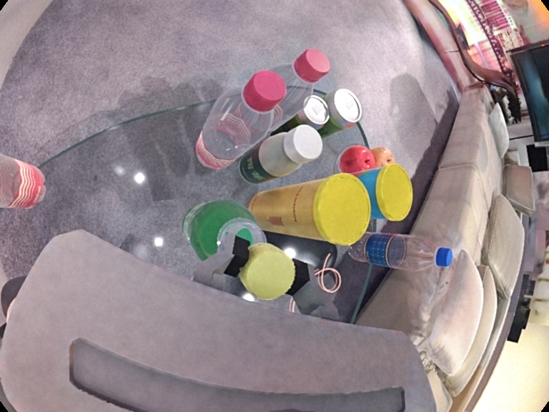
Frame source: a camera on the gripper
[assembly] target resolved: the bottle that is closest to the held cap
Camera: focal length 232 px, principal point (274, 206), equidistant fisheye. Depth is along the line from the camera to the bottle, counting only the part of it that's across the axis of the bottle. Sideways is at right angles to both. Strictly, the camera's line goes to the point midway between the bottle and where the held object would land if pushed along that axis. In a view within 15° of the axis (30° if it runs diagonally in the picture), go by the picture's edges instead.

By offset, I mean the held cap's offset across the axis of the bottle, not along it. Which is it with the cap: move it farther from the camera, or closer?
Move it closer to the camera, 12.3 mm.
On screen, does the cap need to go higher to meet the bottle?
Yes
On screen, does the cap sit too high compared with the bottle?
No
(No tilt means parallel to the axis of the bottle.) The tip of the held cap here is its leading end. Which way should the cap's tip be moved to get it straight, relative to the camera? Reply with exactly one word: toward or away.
toward
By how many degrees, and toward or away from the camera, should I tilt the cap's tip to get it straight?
5.7 degrees, toward the camera.
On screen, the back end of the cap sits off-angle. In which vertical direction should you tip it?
Up
